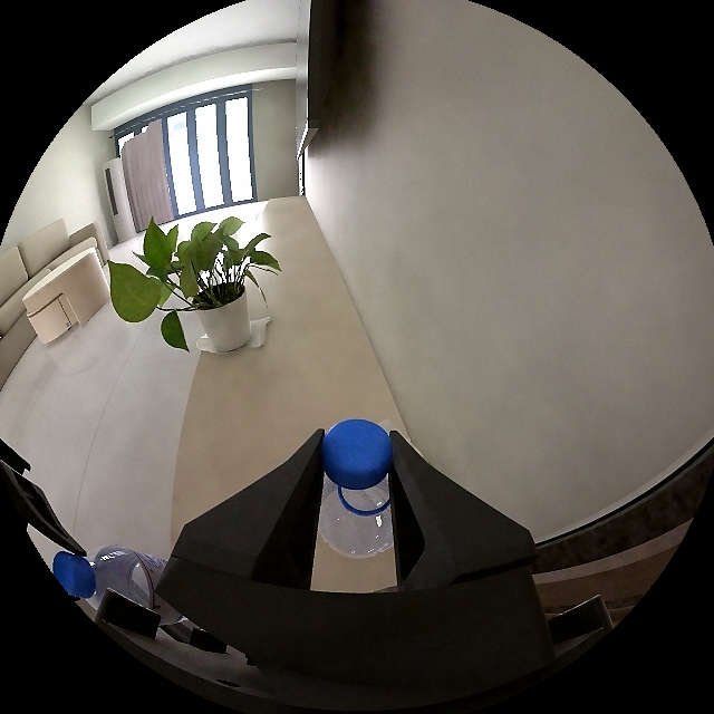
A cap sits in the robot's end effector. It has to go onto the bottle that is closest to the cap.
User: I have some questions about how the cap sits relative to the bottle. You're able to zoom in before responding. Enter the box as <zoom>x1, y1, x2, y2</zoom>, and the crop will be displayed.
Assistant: <zoom>290, 420, 430, 560</zoom>
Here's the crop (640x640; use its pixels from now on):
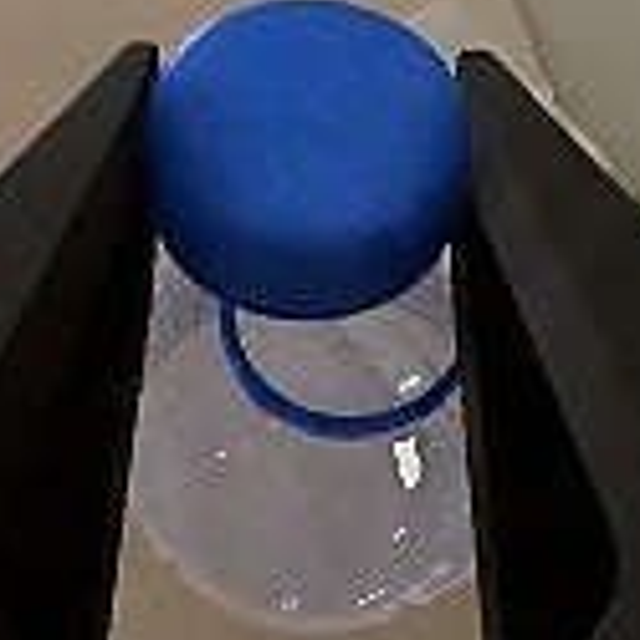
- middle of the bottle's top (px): (357, 279)
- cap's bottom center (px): (304, 188)
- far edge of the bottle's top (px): (369, 173)
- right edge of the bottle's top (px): (479, 291)
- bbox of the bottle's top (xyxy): [235, 174, 477, 391]
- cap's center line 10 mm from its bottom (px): (307, 129)
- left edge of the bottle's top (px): (234, 263)
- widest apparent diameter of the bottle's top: 244 px
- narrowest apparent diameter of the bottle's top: 217 px
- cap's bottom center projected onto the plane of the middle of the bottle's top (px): (300, 243)
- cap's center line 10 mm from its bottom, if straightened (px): (307, 143)
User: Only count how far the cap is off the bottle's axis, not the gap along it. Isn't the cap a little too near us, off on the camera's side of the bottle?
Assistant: No
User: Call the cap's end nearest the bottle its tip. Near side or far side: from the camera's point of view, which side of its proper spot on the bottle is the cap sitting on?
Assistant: Far side
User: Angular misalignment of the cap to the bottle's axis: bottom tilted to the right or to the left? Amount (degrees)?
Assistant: right, 1°
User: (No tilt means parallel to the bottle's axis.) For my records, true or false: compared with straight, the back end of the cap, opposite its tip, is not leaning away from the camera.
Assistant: False
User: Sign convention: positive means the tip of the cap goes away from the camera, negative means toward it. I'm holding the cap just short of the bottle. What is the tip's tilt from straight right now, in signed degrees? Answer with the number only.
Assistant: -9
